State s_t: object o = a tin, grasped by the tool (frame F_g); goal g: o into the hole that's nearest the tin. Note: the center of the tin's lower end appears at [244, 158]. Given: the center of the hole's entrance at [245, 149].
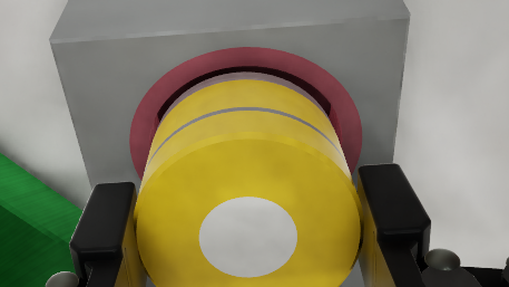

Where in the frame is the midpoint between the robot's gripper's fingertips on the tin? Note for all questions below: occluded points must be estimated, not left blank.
[248, 221]
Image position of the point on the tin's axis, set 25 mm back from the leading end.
[247, 231]
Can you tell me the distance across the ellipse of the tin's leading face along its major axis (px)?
184 px
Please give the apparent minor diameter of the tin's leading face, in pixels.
162 px
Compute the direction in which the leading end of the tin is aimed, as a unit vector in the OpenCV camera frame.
[0.01, -0.44, 0.90]
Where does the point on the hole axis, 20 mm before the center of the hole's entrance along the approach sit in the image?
[249, 215]
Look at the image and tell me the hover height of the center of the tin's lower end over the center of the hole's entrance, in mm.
7.3 mm
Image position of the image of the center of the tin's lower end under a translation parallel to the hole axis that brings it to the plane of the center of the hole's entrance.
[243, 136]
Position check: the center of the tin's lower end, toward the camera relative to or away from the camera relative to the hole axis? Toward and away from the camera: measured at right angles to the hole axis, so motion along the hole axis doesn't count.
Toward
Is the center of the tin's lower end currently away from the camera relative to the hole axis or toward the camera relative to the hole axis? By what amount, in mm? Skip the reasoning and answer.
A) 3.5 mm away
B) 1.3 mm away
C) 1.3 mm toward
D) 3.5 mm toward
D
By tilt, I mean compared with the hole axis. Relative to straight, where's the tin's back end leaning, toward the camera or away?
It's leaning toward the camera.
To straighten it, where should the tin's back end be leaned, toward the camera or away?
It should be leaned away from the camera.
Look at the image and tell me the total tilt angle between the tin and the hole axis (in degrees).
11°
